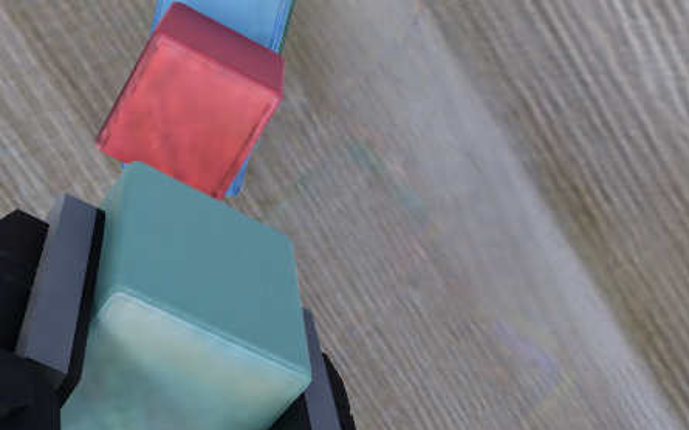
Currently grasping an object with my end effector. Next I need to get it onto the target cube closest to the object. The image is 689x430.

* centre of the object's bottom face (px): (165, 263)
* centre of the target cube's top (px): (186, 123)
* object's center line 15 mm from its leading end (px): (159, 332)
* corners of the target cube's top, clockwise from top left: (155, 28), (283, 96), (215, 212), (92, 149)
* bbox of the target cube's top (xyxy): [92, 28, 283, 212]
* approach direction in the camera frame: [0.06, -0.27, 0.96]
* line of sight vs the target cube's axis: 22 deg
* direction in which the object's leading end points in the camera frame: [-0.03, -0.43, 0.90]
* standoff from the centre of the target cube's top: 40.7 mm
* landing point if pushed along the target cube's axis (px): (195, 162)
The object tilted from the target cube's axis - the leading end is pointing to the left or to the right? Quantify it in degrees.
8 deg left
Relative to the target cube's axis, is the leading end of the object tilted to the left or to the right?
left
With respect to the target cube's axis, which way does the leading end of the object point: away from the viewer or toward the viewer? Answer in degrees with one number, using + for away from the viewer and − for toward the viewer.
-8
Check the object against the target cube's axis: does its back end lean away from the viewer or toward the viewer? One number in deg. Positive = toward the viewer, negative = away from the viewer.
-8
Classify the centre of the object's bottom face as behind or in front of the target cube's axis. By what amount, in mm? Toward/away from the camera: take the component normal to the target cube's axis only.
7.6 mm behind
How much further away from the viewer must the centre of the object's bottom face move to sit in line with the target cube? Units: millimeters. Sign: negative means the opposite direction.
-7.6
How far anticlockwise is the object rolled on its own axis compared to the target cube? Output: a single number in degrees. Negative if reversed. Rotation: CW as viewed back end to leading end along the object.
-5
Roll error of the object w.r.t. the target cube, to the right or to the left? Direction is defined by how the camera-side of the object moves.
right
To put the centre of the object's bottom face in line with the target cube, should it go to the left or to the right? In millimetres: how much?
4.1 mm left
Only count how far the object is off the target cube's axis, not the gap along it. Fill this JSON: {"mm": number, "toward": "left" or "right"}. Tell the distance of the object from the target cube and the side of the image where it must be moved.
{"mm": 4.1, "toward": "left"}
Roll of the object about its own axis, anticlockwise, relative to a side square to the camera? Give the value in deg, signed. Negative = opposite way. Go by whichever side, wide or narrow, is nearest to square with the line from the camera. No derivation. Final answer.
-27
